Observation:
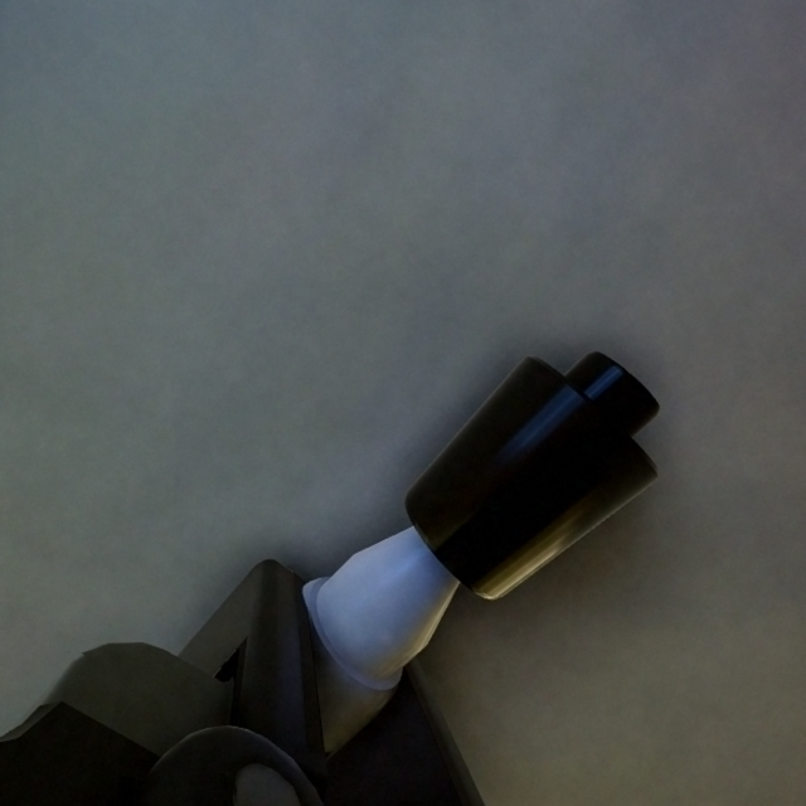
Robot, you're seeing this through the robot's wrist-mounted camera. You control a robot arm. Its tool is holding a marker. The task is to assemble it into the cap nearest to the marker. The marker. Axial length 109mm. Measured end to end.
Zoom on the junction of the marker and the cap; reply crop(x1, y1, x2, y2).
crop(230, 430, 520, 720)
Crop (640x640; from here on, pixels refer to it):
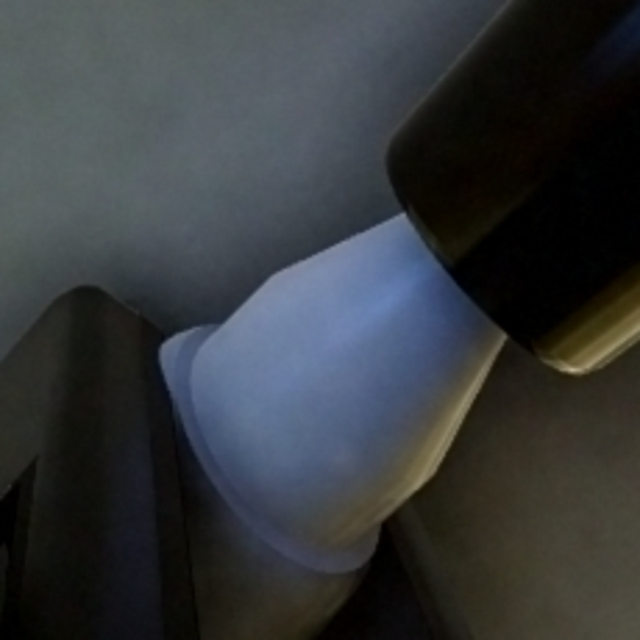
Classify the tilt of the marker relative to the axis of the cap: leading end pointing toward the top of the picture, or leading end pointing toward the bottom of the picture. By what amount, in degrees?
0.5° up
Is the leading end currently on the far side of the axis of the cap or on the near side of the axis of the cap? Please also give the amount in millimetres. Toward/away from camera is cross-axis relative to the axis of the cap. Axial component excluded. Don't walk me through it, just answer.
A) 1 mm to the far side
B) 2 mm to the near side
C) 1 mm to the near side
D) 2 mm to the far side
D
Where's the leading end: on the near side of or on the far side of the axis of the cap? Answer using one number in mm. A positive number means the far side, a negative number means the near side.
2
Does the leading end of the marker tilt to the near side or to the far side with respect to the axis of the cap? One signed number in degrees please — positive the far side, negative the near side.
0.9
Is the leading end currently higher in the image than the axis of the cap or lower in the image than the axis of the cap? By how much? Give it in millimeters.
0 mm
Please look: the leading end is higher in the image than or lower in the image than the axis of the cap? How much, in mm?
0 mm
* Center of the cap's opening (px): [488, 248]
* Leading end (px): [471, 255]
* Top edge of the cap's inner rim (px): [400, 149]
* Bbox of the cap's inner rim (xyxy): [393, 148, 584, 362]
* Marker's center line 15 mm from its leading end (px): [295, 423]
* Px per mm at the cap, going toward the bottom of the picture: 18.7
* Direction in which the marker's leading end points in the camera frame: [0.69, -0.71, -0.14]
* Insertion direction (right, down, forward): [0.69, -0.71, -0.16]
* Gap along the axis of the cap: 2 mm
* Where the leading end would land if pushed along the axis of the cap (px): [491, 237]
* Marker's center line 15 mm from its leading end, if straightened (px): [295, 420]
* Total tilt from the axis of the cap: 1.1°
